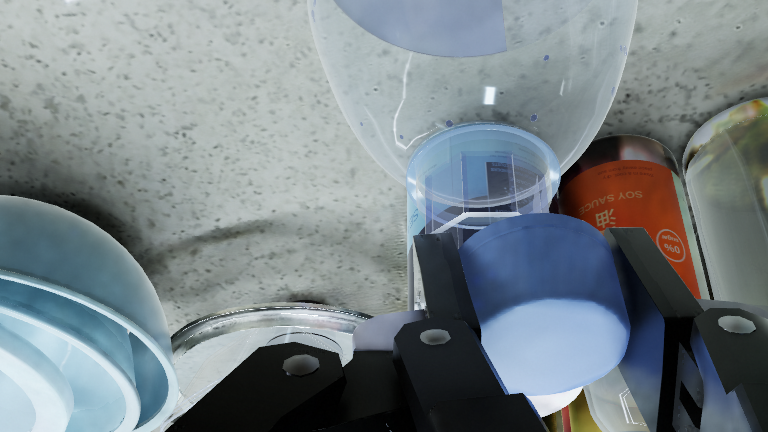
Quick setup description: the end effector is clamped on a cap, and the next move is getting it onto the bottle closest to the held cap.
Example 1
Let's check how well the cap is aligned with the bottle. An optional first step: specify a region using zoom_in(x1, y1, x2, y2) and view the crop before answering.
zoom_in(320, 102, 650, 432)
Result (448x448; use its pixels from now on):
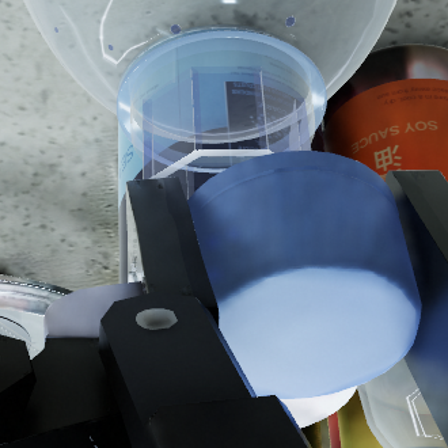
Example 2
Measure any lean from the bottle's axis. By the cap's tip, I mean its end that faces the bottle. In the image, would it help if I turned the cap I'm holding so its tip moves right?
Yes
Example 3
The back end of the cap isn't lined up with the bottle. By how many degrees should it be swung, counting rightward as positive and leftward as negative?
-4°
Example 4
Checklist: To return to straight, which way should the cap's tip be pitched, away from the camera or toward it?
The tip should be pitched 5° toward the camera.
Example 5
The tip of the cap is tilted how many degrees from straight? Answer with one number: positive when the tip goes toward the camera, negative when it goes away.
-5°
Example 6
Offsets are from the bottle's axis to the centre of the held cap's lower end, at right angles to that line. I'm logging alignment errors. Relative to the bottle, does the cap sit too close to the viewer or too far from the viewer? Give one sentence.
It sits too far from the viewer.
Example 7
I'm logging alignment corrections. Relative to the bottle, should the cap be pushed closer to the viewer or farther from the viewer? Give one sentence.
It should be pushed closer to the viewer.
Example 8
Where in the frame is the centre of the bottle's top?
(227, 202)
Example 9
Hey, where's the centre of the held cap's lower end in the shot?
(285, 227)
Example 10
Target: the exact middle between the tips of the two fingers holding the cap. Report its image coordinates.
(279, 239)
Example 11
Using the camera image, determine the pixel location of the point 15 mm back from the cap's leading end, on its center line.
(302, 315)
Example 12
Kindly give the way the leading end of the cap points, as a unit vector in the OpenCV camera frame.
[-0.03, -0.71, 0.70]
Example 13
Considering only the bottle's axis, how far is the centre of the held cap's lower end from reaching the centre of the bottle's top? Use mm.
3.6 mm
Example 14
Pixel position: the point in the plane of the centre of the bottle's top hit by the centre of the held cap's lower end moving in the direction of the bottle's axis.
(283, 205)
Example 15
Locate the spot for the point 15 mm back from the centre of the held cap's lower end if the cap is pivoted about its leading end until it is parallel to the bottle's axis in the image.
(294, 322)
